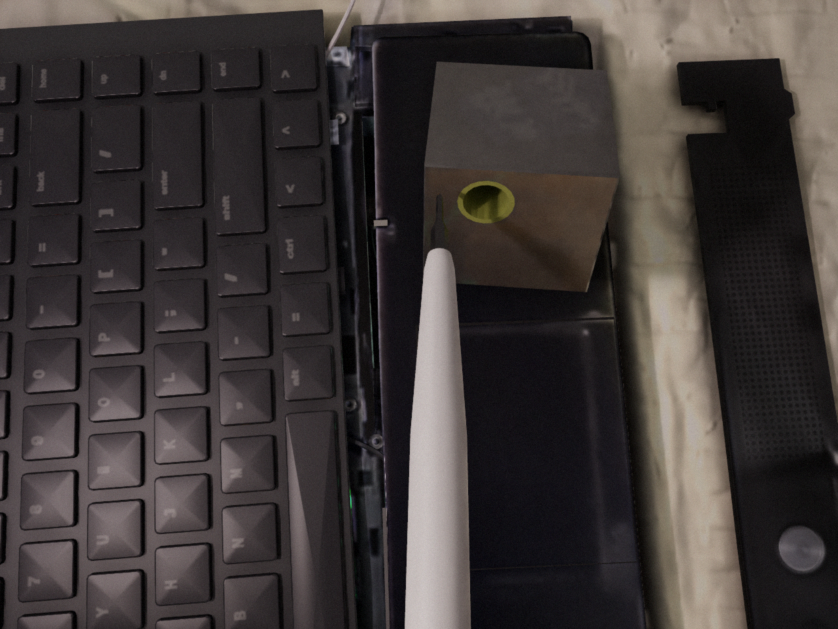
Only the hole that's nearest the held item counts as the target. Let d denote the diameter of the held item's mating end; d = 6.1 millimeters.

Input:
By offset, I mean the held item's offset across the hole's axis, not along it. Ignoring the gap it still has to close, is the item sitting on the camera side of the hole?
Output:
Yes
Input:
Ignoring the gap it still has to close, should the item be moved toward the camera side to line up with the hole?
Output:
No
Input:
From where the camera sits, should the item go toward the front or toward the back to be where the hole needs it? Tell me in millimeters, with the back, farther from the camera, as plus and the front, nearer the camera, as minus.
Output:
+6.2 mm
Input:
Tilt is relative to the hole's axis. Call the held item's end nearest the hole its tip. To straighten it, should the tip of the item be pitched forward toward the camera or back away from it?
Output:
The tip should be pitched back away from the camera.
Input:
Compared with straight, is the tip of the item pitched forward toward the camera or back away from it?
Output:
The tip is pitched forward toward the camera.
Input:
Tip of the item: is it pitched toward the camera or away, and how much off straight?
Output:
Toward, 3°
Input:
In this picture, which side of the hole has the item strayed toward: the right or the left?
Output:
It has strayed toward the left.
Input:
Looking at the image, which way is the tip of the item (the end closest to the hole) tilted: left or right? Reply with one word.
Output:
left
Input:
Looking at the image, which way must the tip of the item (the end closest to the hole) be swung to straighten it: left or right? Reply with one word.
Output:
right
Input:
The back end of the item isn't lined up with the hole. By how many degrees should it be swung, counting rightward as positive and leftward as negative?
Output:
-4°
